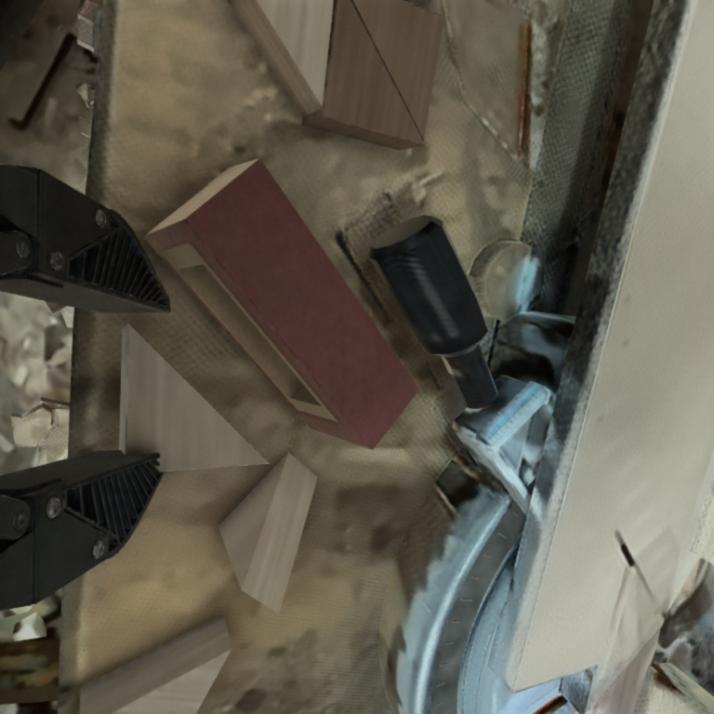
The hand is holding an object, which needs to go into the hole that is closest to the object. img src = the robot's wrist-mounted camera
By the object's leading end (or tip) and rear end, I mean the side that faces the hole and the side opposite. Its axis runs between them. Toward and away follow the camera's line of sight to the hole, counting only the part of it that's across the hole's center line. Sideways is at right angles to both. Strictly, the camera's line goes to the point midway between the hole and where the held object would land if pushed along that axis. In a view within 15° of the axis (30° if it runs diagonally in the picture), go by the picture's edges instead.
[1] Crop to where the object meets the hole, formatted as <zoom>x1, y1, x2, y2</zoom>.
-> <zoom>70, 170, 400, 500</zoom>
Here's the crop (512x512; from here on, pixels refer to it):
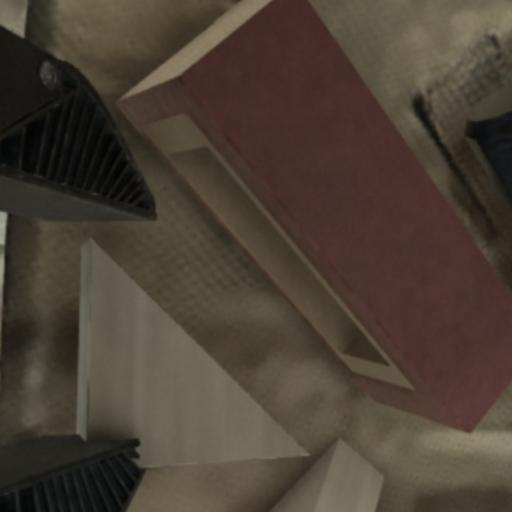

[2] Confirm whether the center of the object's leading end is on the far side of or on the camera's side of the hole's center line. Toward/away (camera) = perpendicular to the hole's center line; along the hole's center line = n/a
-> camera's side

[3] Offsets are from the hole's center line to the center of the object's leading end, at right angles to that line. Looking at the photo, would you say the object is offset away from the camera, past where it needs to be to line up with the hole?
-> No

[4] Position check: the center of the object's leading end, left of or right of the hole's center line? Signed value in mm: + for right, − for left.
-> 0.2

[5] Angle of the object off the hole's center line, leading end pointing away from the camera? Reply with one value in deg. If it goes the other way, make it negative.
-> -1

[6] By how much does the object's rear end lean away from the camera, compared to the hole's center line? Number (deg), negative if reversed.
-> 1

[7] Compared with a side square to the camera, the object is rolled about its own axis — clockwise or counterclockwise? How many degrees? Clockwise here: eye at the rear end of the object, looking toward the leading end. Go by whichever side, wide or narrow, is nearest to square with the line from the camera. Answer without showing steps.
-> clockwise, 9°

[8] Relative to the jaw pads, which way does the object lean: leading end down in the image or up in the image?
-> up

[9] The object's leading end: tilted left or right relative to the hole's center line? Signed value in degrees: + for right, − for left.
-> 1

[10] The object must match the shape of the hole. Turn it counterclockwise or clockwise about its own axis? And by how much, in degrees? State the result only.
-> clockwise, 10°

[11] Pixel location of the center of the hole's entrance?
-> (282,263)

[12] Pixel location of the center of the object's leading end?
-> (196,351)

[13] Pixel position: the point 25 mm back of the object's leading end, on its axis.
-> (116,429)

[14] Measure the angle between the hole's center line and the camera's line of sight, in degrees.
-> 73°

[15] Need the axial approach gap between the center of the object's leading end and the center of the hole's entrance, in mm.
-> 31.4 mm

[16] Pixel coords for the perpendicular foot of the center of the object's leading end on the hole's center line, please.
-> (195,351)

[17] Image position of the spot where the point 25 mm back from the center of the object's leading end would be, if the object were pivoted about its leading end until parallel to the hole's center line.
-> (117,430)

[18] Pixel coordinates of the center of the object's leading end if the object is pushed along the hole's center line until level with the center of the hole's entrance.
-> (285,261)
